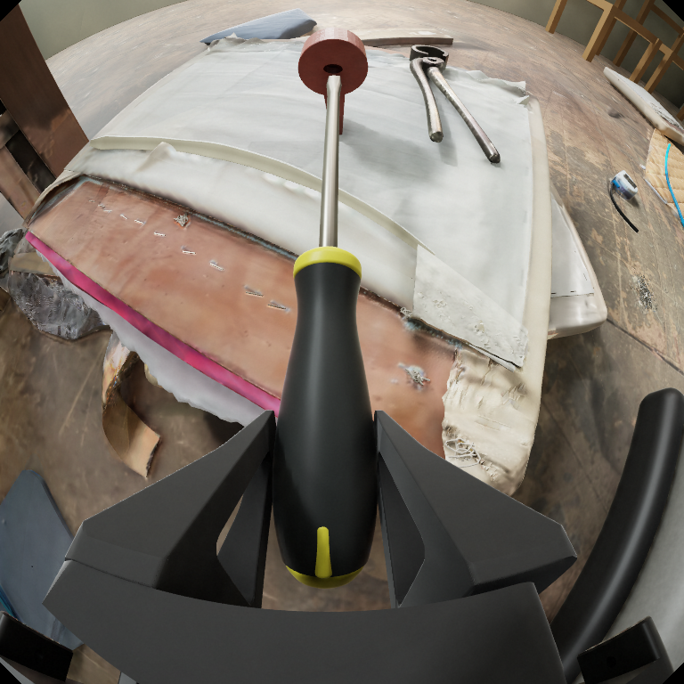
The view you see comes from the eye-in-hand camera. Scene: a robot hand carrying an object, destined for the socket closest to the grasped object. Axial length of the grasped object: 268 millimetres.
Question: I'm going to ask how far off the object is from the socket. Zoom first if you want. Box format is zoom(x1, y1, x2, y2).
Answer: zoom(300, 10, 400, 110)
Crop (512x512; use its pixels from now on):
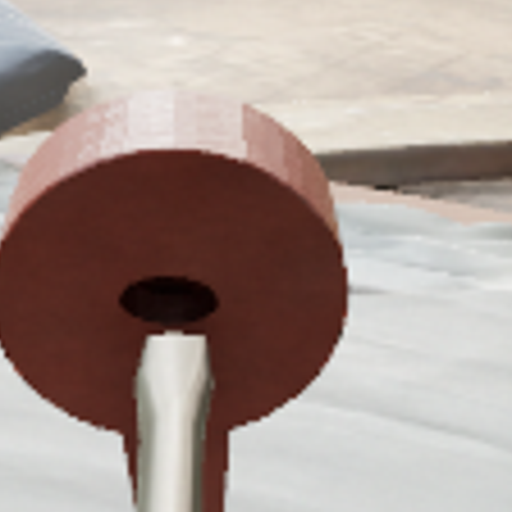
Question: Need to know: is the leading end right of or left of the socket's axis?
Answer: right
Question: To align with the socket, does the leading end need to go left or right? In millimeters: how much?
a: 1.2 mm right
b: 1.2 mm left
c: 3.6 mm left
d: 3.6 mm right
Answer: b
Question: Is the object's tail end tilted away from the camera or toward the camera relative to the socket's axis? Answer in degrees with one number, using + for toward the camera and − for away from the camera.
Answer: -2
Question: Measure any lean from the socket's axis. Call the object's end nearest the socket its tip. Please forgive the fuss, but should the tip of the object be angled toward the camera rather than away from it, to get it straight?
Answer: No
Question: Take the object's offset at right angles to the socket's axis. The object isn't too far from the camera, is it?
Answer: No, it isn't.
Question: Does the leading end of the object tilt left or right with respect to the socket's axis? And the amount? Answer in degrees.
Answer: 0 degrees
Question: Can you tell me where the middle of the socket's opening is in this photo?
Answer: (168, 300)
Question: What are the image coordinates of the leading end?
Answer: (176, 337)
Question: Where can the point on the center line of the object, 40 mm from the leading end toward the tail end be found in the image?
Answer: (169, 480)
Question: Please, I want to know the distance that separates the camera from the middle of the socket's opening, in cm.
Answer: 25.8 cm
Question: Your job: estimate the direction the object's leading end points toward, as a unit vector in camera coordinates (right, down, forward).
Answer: [0.00, -0.96, 0.28]
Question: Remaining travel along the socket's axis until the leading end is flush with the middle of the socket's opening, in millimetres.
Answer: 17.8 mm
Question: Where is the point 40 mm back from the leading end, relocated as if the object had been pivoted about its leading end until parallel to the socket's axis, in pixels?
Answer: (172, 469)
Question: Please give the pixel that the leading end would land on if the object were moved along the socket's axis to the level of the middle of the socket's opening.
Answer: (177, 291)
